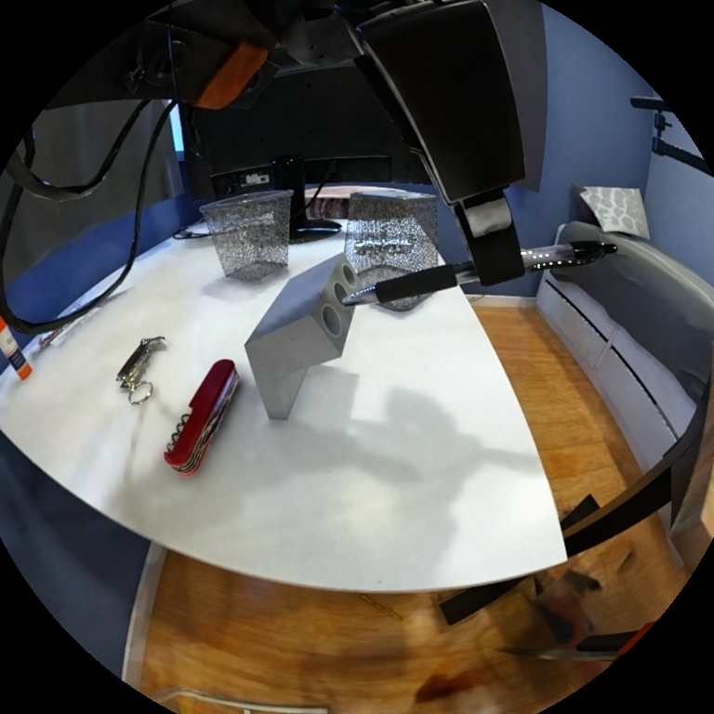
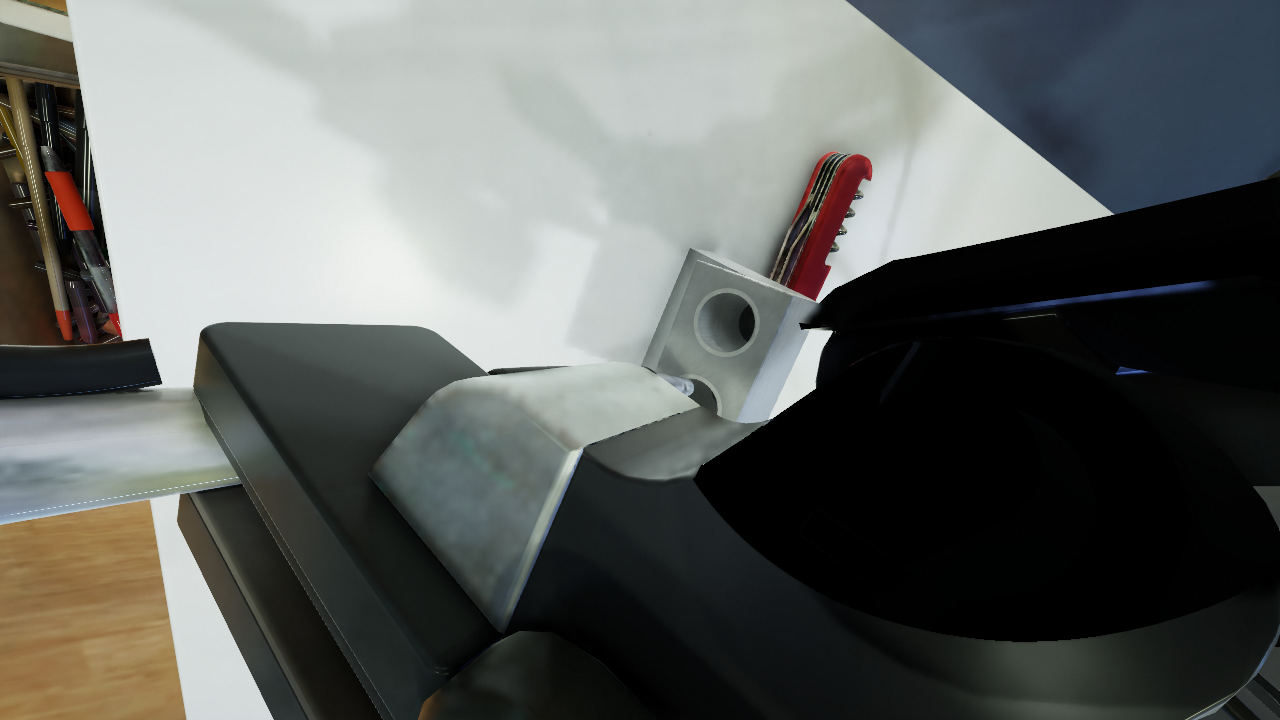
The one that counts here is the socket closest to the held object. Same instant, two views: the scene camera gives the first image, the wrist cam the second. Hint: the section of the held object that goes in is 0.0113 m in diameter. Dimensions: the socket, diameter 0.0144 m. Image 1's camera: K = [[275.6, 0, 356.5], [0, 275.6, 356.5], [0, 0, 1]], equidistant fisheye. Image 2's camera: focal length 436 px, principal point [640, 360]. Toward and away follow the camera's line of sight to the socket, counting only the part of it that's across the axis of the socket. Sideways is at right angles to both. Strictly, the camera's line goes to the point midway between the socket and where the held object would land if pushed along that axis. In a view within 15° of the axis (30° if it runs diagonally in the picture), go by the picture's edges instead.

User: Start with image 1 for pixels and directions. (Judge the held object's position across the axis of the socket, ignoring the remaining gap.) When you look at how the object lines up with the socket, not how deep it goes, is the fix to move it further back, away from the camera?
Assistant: Yes

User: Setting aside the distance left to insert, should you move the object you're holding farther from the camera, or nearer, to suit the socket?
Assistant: Farther

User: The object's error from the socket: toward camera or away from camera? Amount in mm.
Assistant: Toward camera, 3 mm.

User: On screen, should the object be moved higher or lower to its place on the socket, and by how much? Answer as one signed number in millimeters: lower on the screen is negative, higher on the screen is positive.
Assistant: +4 mm

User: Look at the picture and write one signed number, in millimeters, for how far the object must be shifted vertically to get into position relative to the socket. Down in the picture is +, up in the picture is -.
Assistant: -4 mm

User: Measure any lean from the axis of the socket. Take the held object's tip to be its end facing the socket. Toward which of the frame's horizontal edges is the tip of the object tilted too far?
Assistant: Toward the top edge

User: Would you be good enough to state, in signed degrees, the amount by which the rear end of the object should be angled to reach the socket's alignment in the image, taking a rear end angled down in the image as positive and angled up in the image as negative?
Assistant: -6°

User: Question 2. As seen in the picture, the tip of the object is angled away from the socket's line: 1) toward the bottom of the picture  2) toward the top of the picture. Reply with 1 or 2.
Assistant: 2

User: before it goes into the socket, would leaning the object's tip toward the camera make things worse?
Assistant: yes
